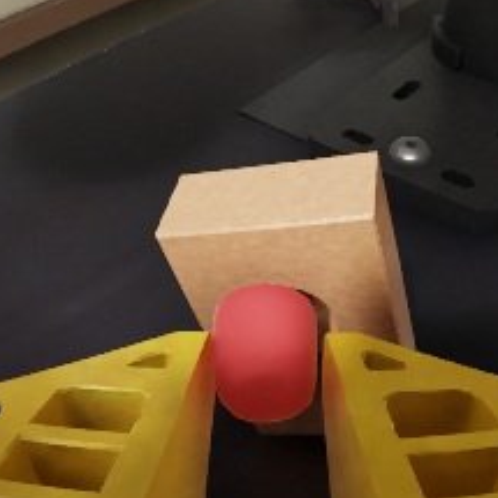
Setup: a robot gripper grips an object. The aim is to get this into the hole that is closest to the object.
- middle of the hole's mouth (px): (281, 324)
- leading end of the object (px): (265, 317)
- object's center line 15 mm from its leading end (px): (264, 392)
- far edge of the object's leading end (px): (259, 349)
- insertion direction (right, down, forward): [0.16, -0.54, 0.83]
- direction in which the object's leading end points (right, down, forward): [0.00, -0.50, 0.87]
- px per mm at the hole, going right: 6.1
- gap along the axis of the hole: 2.1 mm
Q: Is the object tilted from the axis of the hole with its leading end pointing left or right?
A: left
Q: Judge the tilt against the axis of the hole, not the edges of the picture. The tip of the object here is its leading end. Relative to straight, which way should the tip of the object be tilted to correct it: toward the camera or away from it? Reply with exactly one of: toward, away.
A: toward
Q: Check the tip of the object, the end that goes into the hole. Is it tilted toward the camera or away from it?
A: Away from it
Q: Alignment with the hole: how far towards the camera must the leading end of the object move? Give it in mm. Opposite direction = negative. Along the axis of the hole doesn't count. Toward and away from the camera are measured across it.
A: -3.7
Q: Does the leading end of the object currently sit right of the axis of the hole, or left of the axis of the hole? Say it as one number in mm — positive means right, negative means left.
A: -2.7
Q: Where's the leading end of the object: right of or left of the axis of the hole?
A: left
